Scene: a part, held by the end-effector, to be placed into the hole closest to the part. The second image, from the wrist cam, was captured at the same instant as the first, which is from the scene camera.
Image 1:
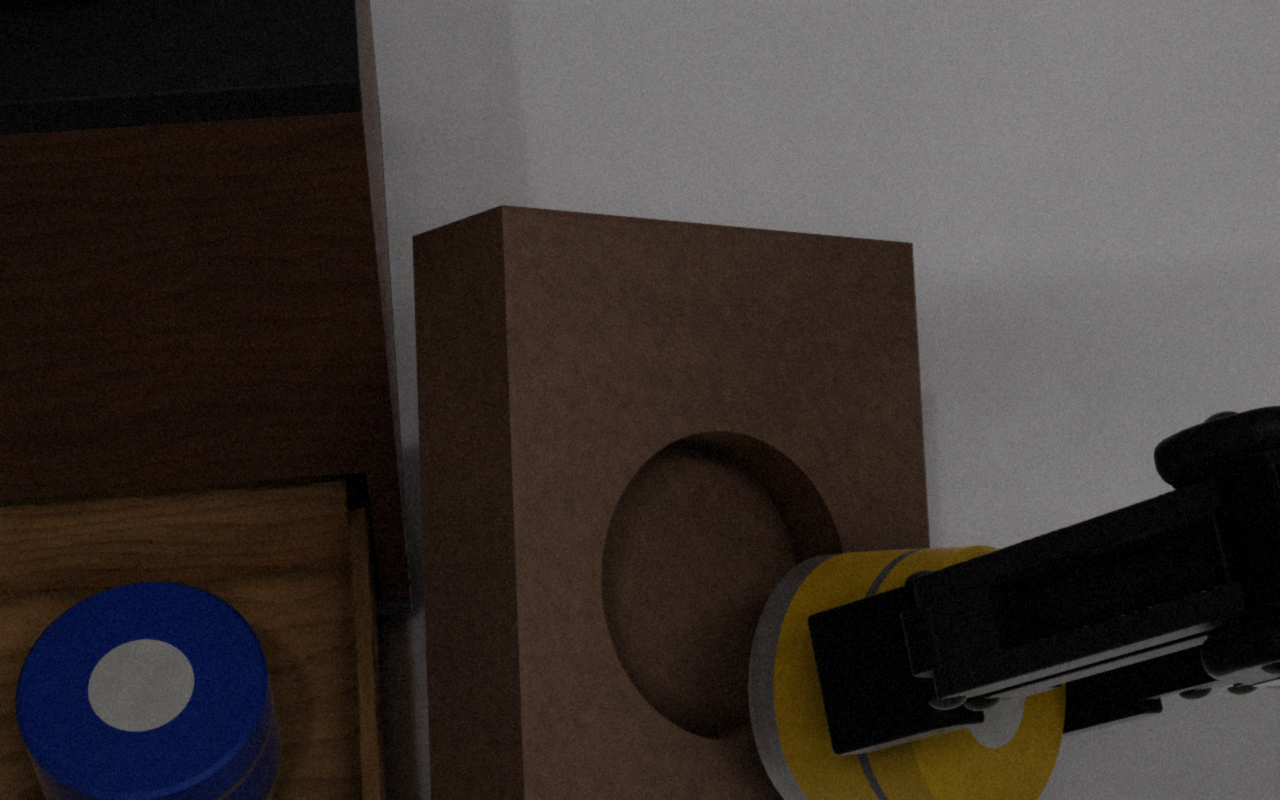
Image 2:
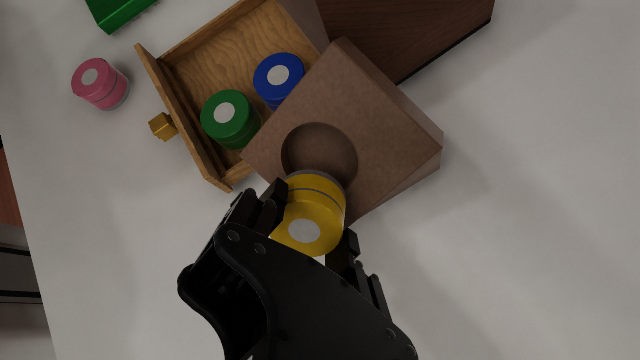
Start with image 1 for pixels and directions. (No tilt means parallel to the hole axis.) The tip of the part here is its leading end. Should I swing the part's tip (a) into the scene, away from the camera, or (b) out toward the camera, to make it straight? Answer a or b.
a
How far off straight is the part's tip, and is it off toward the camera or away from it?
13°, toward the camera
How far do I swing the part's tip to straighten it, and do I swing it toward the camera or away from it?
13°, away from the camera
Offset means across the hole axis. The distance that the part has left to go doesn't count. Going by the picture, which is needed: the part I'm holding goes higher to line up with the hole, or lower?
higher
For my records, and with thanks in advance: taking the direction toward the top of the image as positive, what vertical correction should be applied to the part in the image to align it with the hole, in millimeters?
+16 mm
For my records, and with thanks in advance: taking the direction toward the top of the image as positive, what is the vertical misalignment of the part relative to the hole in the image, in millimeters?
-16 mm
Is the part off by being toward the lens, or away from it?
Away from the lens, 10 mm.
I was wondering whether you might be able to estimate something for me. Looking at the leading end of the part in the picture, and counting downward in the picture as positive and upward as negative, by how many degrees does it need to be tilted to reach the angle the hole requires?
+2°
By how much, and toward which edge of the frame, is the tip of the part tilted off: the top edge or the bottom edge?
2° toward the top edge
